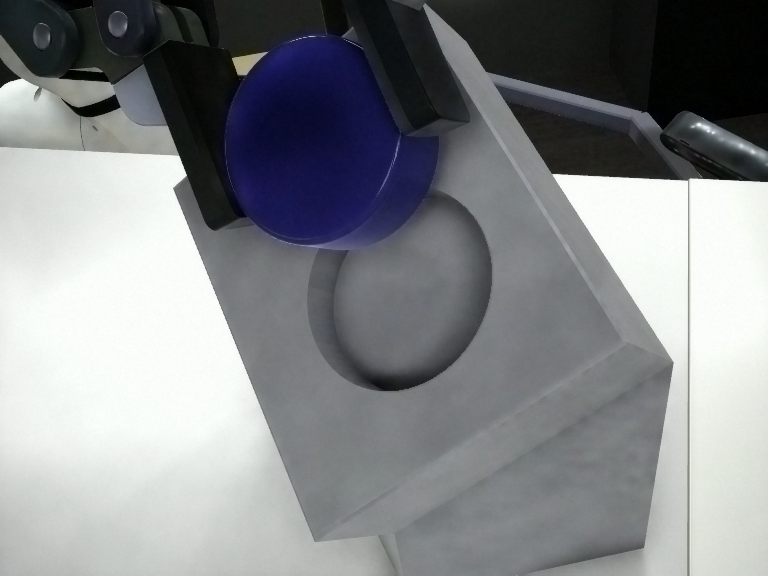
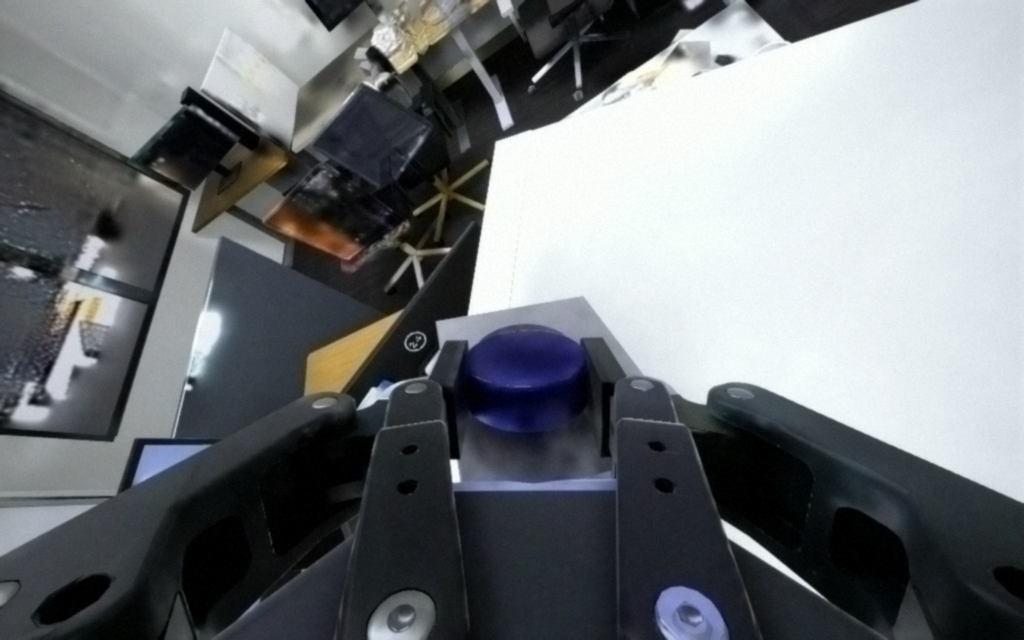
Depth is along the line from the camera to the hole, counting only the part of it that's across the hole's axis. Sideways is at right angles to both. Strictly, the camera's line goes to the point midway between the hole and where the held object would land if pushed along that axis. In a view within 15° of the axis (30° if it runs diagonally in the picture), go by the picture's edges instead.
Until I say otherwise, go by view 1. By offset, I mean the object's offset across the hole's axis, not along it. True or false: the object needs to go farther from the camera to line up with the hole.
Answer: False
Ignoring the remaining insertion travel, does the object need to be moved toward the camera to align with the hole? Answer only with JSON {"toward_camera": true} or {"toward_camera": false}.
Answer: {"toward_camera": true}
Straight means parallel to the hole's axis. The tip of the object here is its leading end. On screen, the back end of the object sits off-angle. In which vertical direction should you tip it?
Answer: Up
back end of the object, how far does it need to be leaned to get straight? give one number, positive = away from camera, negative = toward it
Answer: +8°
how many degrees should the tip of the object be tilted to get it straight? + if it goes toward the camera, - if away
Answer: +8°
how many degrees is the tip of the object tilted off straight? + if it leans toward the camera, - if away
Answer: -8°
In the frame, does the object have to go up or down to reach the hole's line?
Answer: It has to go down in the frame.
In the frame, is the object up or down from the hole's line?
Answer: It's up from the line in the frame.
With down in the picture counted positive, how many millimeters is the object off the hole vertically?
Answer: -20.9 mm
